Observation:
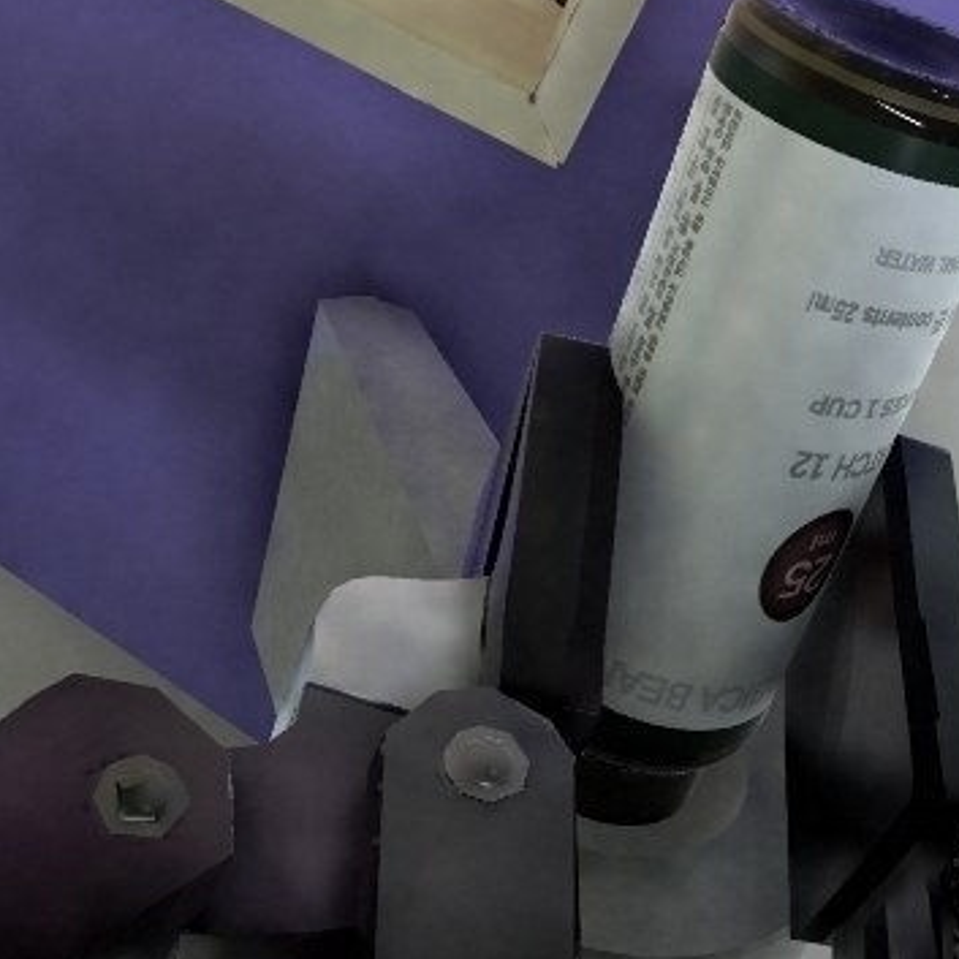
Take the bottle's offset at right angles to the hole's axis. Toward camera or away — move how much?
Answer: 2.6 mm away from the camera.
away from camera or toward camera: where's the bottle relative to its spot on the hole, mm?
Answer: toward camera, 2.6 mm
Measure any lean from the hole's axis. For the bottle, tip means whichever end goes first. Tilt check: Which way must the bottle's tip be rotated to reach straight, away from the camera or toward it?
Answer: The tip must be rotated 3.2° away from the camera.
